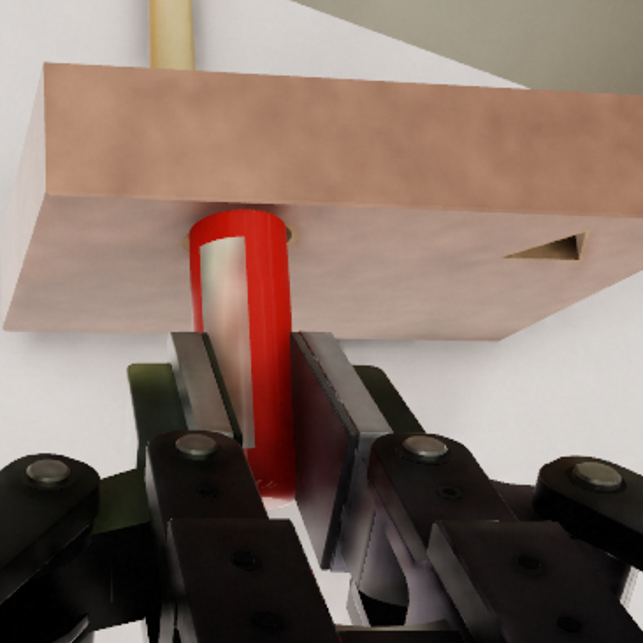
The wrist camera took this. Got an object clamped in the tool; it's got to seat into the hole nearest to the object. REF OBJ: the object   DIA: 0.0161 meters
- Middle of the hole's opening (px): (239, 239)
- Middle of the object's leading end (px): (236, 230)
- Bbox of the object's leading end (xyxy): [188, 208, 285, 250]
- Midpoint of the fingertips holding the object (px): (239, 384)
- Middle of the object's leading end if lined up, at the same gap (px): (240, 248)
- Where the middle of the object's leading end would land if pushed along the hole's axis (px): (236, 221)
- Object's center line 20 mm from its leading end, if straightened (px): (244, 344)

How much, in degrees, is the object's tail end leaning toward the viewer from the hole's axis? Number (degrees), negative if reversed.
4

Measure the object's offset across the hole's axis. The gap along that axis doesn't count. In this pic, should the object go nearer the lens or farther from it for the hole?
Farther

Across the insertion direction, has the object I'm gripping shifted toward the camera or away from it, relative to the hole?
It has shifted toward the camera.
